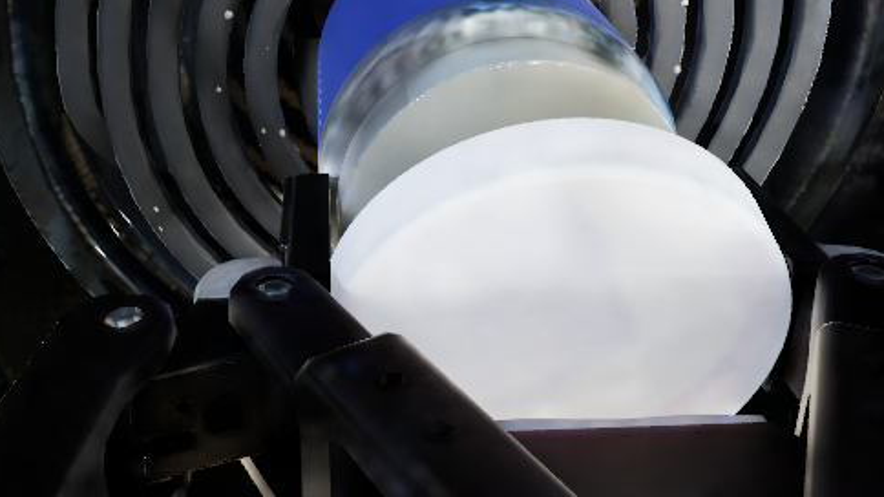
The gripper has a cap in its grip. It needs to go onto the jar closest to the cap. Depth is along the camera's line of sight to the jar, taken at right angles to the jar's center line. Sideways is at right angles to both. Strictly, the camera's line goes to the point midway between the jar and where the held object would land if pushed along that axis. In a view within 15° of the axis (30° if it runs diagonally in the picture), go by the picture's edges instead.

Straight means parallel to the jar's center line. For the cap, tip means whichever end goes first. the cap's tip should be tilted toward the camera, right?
no
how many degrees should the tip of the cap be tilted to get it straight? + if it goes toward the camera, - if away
-10°
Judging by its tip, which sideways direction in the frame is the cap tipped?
Right
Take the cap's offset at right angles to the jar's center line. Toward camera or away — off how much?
2.7 mm away from the camera.
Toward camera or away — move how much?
2.7 mm toward the camera.
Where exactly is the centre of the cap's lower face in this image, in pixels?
(540, 300)
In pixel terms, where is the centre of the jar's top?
(516, 229)
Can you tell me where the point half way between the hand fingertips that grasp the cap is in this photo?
(502, 207)
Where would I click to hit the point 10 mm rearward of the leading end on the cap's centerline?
(555, 349)
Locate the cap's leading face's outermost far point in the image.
(596, 429)
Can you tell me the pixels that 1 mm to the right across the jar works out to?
6.1
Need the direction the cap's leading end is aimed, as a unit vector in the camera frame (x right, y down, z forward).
[-0.04, -0.59, 0.81]
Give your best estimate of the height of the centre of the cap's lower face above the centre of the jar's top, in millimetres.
16.9
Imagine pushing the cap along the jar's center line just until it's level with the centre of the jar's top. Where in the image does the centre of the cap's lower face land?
(518, 243)
